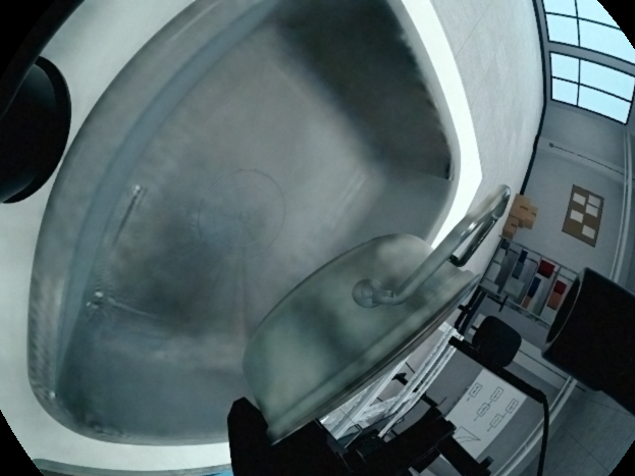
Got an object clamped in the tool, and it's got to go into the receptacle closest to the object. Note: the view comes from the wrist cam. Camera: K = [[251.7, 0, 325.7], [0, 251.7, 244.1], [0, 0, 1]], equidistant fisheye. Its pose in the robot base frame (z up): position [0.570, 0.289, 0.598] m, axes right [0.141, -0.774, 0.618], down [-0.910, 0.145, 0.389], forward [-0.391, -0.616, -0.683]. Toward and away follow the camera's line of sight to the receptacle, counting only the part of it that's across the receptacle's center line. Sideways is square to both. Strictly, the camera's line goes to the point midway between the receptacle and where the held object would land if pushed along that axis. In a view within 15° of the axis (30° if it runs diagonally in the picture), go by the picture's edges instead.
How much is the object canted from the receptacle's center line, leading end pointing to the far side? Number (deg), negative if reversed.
-13
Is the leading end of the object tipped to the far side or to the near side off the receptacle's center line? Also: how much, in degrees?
near side, 13 degrees
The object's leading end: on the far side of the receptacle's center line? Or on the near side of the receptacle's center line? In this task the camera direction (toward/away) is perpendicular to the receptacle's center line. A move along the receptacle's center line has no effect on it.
far side
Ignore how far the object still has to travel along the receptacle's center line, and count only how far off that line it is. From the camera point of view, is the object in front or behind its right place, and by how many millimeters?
Behind, 14.7 mm
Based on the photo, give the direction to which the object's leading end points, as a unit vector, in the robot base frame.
[0.28, 0.02, -0.96]
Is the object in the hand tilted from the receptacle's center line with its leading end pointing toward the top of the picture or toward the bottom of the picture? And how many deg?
up, 10 degrees
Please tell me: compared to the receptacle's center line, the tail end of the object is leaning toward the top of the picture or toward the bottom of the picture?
down
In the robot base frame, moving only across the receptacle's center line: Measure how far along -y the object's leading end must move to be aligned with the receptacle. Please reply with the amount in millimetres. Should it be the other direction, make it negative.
-8.4
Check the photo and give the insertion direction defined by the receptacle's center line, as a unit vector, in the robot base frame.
[0.00, 0.00, -1.00]
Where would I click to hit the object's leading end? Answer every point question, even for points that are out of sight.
(336, 312)
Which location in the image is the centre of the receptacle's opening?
(306, 279)
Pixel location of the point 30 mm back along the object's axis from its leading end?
(382, 369)
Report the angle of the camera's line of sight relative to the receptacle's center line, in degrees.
48 degrees
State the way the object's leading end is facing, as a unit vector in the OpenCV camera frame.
[-0.57, -0.63, 0.53]
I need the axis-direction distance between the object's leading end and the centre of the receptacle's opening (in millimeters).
11.4 mm
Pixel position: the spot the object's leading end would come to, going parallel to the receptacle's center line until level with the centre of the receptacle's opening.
(319, 298)
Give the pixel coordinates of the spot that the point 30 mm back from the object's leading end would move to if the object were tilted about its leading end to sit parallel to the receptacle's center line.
(390, 357)
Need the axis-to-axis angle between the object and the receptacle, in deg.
16 degrees
